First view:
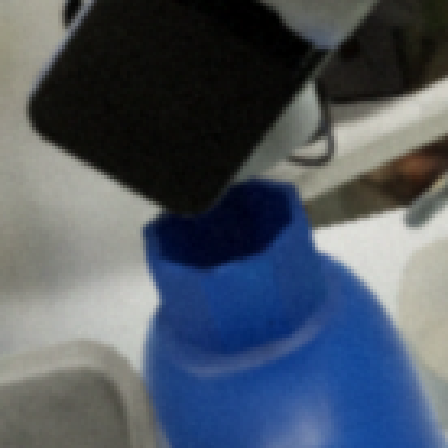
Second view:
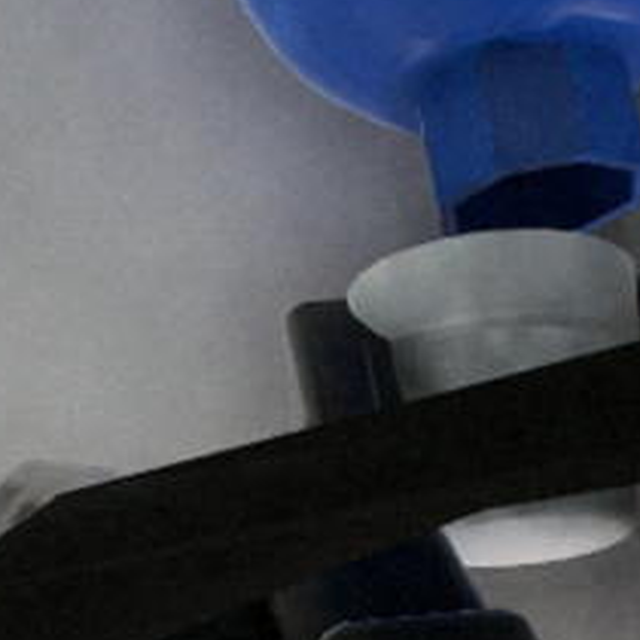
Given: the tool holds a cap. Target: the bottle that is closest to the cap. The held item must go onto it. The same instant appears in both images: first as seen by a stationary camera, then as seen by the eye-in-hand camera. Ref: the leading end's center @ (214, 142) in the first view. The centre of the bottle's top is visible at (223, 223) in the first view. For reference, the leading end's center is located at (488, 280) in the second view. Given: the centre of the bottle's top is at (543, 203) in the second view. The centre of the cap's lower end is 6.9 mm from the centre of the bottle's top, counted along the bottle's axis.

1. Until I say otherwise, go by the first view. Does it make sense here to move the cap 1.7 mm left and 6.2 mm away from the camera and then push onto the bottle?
No. That move goes the wrong way. Swing the cap's rear end 3.1° towards the camera, pivoting on its leading end. Move the cap 1.7 mm left and 6.2 mm towards the camera. Then guide it straight on.
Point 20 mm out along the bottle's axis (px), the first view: (177, 69)
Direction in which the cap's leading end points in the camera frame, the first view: [0.15, 0.87, 0.47]
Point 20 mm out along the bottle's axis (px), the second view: (590, 414)
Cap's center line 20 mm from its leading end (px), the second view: (520, 501)
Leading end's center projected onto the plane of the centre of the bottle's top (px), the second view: (473, 209)
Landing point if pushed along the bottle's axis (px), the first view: (229, 191)

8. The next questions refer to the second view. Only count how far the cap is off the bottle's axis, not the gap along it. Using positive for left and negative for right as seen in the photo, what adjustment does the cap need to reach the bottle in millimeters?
-6.1 mm

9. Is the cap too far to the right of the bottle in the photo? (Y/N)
N
